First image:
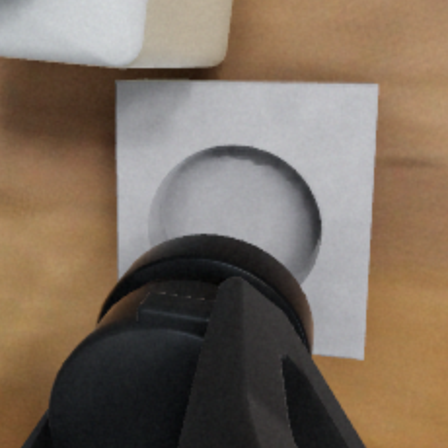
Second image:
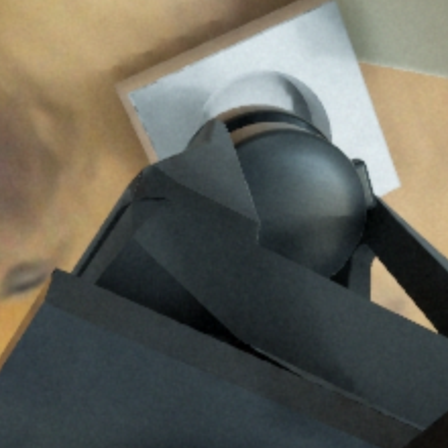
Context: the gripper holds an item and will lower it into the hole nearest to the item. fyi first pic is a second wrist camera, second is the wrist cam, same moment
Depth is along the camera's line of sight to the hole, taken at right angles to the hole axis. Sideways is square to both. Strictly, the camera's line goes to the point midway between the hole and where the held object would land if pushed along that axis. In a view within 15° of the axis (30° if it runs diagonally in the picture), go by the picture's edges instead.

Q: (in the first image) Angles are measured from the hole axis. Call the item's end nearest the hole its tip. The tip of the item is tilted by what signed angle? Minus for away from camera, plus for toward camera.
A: +6°
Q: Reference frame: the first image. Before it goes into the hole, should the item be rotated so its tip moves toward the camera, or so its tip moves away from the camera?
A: It should be rotated so its tip moves away from the camera.
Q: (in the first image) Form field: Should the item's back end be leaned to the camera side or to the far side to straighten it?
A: The back end should be leaned 6° to the camera side.
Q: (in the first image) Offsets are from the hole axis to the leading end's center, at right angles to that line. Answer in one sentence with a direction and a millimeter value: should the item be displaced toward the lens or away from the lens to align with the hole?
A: It should be displaced 12 mm toward the lens.
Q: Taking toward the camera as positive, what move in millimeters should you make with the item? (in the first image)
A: 12 mm
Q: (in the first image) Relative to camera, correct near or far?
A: Near
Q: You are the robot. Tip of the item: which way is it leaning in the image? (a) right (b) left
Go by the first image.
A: b
